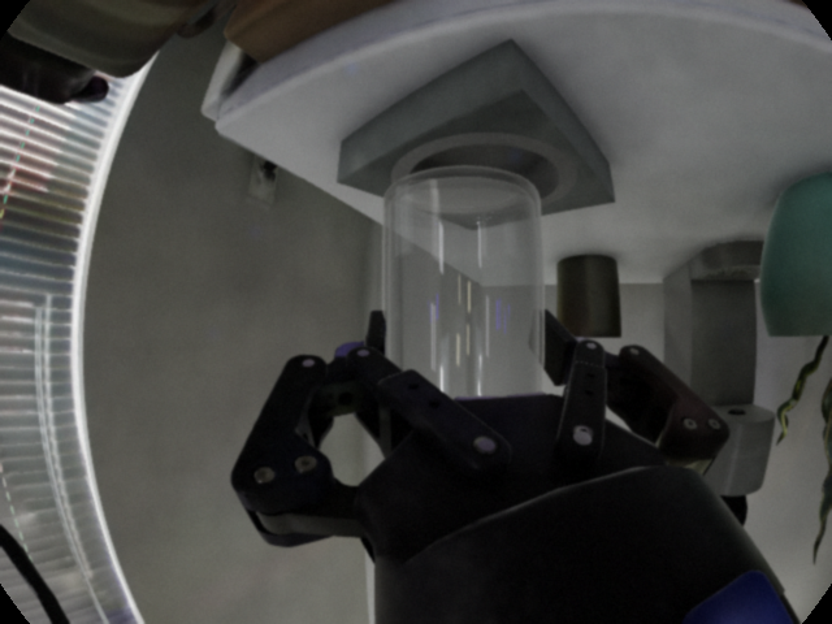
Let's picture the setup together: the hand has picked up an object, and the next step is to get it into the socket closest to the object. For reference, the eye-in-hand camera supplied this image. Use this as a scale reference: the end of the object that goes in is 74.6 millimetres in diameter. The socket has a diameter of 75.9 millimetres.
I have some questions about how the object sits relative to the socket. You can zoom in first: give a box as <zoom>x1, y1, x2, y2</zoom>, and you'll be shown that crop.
<zoom>270, 40, 720, 490</zoom>
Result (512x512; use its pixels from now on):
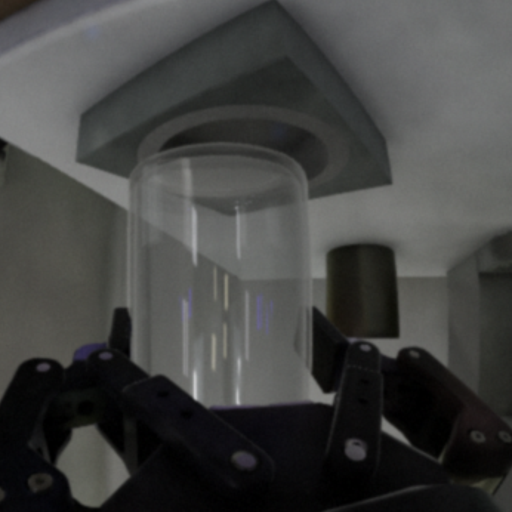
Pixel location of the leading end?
(217,171)
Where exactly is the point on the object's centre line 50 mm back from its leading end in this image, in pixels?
(220,289)
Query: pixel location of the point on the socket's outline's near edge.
(244,118)
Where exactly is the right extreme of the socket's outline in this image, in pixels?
(327,164)
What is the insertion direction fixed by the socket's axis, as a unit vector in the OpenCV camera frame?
[0.02, -1.00, 0.07]
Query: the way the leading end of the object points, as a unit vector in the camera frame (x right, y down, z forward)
[-0.01, -1.00, -0.03]
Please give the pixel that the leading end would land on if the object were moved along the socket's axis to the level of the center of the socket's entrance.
(216,157)
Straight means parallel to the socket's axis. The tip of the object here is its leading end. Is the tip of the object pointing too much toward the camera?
Yes
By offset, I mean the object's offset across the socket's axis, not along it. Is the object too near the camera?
Yes
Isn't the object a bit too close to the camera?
Yes
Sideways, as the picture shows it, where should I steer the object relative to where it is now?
Further right
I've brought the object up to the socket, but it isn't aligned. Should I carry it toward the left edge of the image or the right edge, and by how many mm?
The right edge, 11.5 mm
